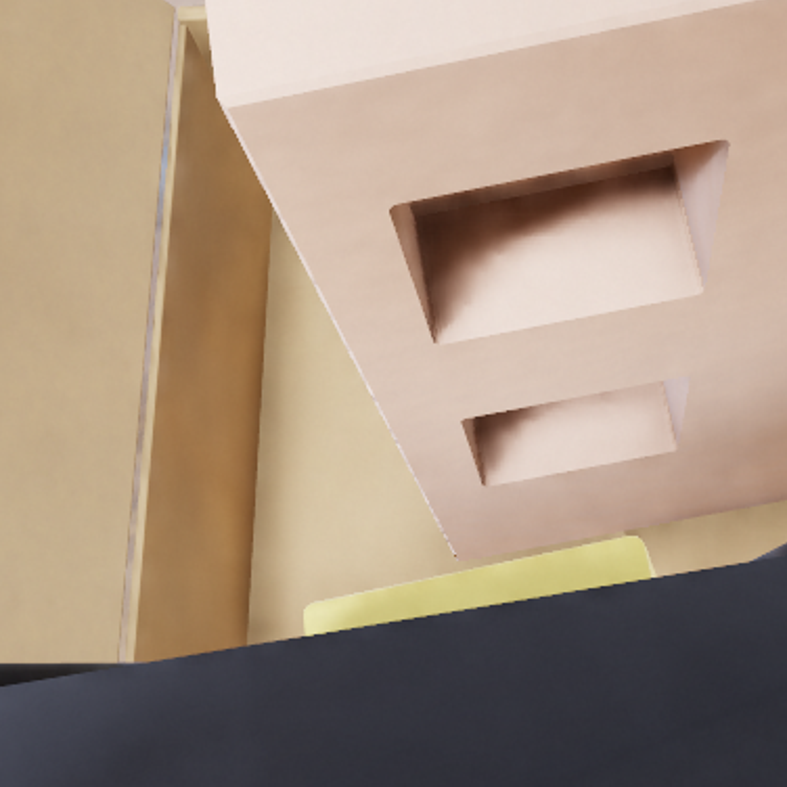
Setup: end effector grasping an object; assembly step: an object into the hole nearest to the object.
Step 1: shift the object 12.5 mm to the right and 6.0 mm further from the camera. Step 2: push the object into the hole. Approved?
Not yet. Swing the object's tail end 5.2° further from the camera, pivoting on its leading end. Twist it 7.1° clockwise, as seen from its tail end. Then make that move, and guide it straight in.
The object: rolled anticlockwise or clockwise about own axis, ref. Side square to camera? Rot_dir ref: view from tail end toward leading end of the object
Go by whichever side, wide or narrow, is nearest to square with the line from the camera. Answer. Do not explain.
anticlockwise
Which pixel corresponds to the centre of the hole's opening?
(564, 254)
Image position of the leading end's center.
(504, 612)
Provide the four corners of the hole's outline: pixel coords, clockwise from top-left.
(386, 206), (730, 137), (704, 293), (434, 346)
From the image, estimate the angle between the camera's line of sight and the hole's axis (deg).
62.5
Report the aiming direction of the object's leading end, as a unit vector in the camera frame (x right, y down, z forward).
[-0.14, -0.92, 0.37]
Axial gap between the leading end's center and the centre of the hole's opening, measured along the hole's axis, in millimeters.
38.2 mm
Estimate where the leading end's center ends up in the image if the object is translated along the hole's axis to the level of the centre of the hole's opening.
(441, 251)
